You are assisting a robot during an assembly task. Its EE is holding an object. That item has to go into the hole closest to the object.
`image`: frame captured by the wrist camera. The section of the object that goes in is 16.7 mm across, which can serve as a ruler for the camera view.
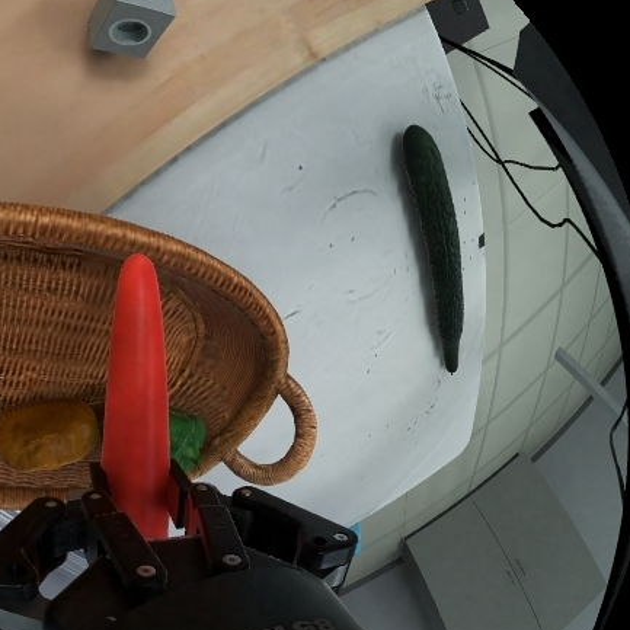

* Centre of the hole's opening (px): (130, 32)
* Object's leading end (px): (137, 253)
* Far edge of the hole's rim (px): (131, 43)
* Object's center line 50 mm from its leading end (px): (140, 362)
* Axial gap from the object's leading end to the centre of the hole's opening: 0.129 m
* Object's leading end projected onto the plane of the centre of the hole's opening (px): (122, 39)
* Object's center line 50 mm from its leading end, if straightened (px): (140, 365)
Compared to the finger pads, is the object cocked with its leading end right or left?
Left
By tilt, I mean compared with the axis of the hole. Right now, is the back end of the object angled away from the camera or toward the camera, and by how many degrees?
Away from the camera, 9 degrees
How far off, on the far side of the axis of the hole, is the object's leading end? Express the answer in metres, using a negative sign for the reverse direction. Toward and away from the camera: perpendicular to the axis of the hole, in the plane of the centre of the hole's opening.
0.006
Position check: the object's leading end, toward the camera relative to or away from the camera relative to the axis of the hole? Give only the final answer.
Away
